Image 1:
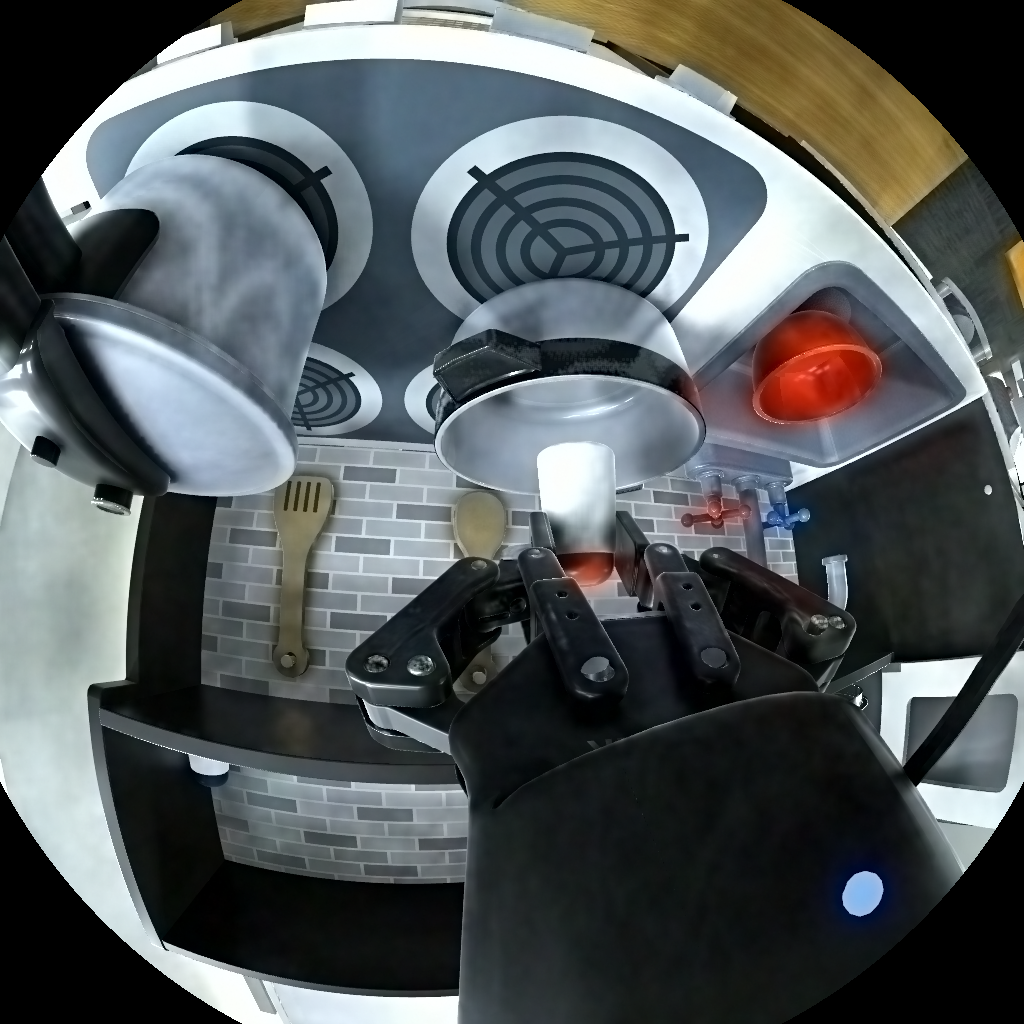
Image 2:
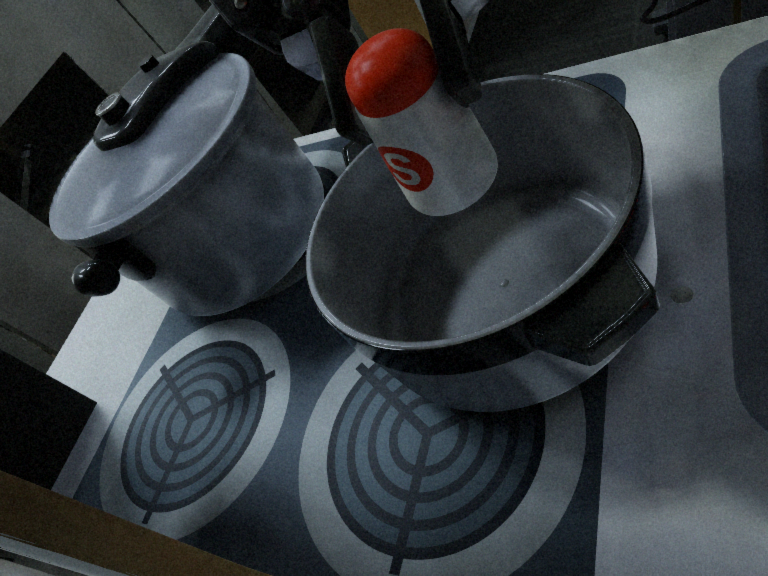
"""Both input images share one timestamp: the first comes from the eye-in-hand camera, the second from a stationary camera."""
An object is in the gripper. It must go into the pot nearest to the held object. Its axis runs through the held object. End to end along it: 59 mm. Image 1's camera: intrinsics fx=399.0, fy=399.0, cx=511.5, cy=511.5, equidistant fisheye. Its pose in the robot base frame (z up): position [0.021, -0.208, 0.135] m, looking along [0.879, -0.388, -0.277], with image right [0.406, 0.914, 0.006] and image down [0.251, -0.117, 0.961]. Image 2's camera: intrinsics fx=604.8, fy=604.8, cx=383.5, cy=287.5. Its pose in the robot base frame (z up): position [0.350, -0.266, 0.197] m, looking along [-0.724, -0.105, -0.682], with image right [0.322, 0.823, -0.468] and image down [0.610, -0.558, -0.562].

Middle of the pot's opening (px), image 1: [571, 454]
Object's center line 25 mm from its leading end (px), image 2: [423, 130]
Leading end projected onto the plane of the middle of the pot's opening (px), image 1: [575, 449]
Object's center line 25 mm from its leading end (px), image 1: [578, 508]
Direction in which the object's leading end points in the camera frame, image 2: [0.46, 0.51, 0.73]
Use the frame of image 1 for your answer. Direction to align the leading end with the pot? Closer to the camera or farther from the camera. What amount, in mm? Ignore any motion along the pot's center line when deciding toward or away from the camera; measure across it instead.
5.2 mm farther
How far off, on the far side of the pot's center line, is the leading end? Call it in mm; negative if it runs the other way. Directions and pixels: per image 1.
-5.2
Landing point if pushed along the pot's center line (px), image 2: [455, 183]
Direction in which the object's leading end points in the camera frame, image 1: [-0.02, -0.98, 0.21]
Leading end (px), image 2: [452, 179]
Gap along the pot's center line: 2.2 mm
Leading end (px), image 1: [575, 453]
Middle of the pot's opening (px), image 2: [453, 195]
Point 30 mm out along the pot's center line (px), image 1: [574, 517]
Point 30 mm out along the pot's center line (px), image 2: [416, 132]
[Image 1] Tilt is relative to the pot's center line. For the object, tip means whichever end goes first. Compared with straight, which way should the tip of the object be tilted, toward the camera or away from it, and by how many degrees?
Away from the camera, 4°
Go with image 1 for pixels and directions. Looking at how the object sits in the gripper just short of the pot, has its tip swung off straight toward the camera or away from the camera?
Its tip has swung 4° toward the camera.
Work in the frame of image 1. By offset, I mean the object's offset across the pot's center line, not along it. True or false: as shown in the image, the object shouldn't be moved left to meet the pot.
False
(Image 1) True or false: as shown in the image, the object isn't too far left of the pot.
True
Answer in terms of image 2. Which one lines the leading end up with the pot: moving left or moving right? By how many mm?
2.7 mm left
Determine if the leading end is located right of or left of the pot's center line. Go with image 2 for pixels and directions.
Right
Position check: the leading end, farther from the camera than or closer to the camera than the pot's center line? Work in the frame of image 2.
Farther
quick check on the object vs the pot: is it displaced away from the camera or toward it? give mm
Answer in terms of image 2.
away from the camera, 4.9 mm
